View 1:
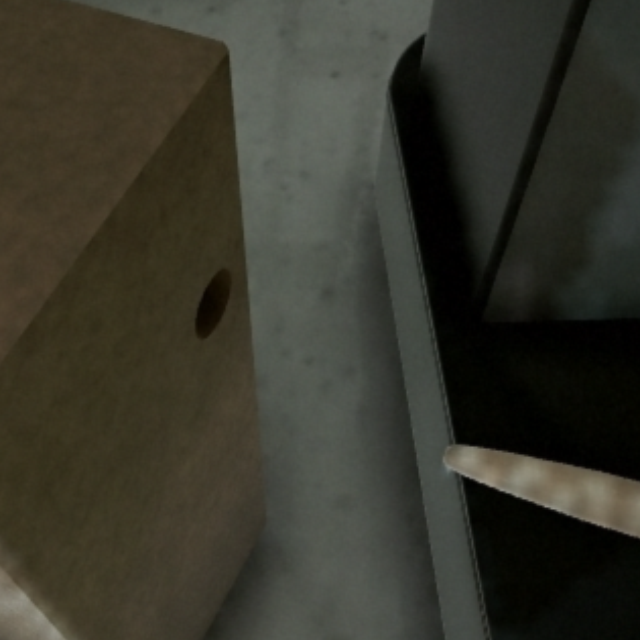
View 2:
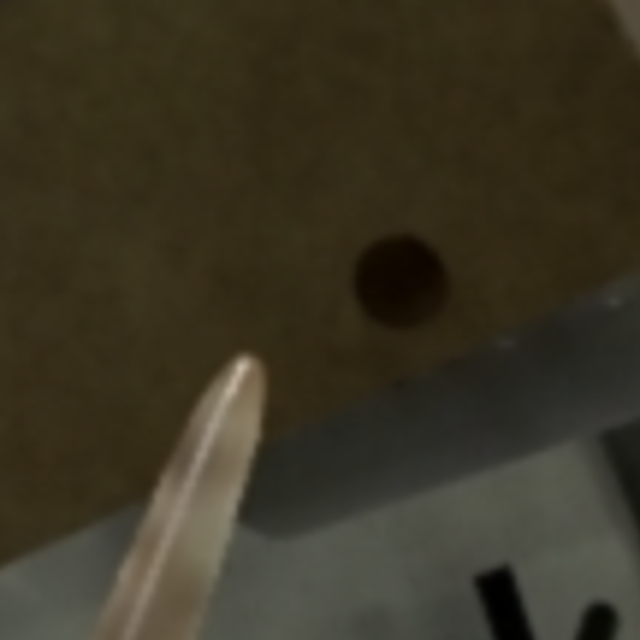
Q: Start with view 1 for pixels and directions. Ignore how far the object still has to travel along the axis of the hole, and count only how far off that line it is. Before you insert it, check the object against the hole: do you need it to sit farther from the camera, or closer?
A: Closer
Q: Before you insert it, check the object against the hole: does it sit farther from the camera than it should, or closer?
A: Farther
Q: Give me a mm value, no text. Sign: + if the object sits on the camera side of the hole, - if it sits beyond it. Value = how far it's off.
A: -2.9
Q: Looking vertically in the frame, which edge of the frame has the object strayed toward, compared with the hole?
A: The bottom edge
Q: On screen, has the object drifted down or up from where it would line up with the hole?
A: Down
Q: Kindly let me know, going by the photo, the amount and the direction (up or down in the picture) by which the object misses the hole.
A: Down, 6.0 mm
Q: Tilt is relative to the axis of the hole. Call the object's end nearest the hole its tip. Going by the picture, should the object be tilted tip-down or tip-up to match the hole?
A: tip-up
